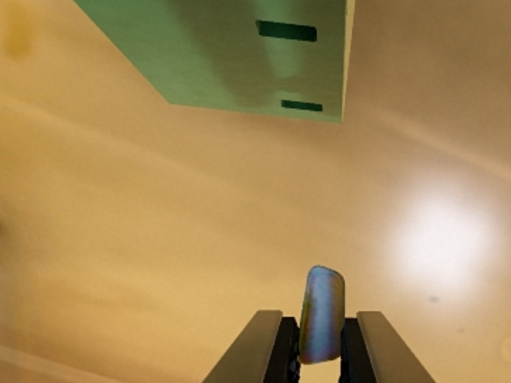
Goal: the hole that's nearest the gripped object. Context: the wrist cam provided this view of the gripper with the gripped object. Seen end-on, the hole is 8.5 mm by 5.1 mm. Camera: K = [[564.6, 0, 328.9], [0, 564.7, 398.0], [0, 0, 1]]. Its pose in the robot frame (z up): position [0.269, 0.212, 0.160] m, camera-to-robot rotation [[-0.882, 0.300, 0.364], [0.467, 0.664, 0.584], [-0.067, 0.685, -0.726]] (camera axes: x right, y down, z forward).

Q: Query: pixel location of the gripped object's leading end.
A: x=326, y=266

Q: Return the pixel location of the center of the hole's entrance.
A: x=286, y=31

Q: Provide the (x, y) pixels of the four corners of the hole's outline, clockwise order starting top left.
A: x=254, y=19, x=316, y=26, x=317, y=42, x=259, y=35

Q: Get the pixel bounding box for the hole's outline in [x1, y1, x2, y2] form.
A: [254, 19, 317, 42]

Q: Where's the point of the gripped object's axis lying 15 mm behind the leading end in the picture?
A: x=316, y=364

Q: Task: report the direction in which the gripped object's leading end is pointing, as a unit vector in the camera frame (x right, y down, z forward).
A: [0.11, -0.99, -0.08]

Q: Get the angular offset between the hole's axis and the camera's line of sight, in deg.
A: 69°

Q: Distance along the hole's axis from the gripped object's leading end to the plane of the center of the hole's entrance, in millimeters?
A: 31.4 mm

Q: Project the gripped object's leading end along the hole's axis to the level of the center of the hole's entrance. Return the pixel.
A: x=350, y=40

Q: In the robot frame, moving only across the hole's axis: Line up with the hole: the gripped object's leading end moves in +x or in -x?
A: +x

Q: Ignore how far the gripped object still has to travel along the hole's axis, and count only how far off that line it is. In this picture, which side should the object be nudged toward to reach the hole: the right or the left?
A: It should be nudged toward the left.

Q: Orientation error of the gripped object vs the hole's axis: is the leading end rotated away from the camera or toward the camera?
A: Away

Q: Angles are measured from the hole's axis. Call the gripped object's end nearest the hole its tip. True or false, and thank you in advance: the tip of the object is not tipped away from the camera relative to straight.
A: False

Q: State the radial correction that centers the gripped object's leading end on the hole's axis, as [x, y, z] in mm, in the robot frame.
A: [7.4, -5.1, 0.5]

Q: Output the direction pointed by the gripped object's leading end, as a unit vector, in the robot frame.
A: [-0.42, -0.66, -0.63]

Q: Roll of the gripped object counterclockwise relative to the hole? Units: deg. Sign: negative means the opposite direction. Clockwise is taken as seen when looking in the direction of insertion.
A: -8
